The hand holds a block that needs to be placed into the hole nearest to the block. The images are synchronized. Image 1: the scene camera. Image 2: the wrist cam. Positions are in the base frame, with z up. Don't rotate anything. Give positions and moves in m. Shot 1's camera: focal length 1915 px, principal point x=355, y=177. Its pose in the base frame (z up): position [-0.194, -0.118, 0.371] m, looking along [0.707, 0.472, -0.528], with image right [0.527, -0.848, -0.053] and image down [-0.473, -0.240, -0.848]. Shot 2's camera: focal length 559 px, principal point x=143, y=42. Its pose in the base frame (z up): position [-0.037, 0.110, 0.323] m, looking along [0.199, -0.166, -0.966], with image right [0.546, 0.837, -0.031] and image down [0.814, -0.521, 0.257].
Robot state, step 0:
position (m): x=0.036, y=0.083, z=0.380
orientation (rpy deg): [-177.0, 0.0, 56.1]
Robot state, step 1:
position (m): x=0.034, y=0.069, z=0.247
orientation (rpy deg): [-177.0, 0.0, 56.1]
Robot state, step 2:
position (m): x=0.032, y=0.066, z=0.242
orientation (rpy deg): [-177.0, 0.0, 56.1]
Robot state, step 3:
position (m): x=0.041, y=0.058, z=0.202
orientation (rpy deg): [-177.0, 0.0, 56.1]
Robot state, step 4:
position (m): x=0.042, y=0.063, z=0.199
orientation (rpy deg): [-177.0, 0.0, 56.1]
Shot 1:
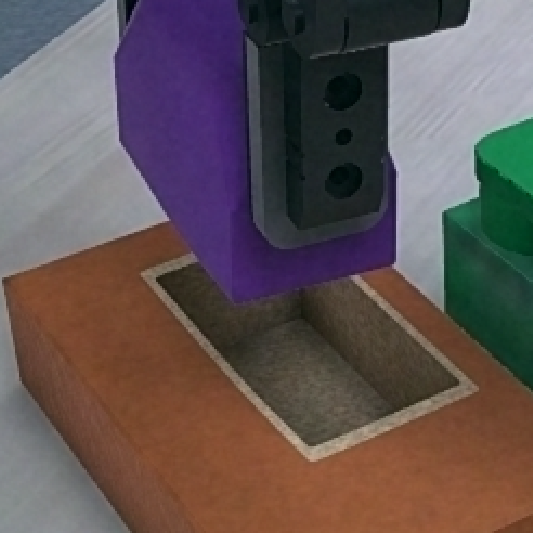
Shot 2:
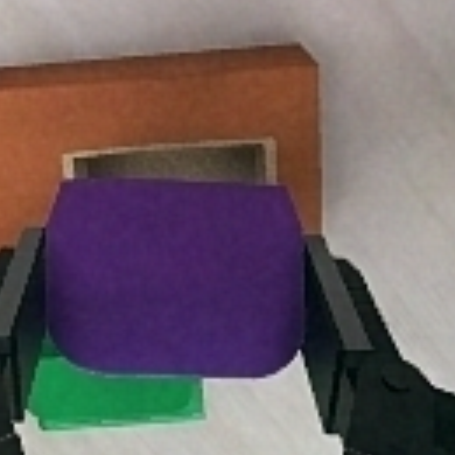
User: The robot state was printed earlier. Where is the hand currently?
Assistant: x=0.042, y=0.063, z=0.199
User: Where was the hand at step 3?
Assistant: x=0.041, y=0.058, z=0.202
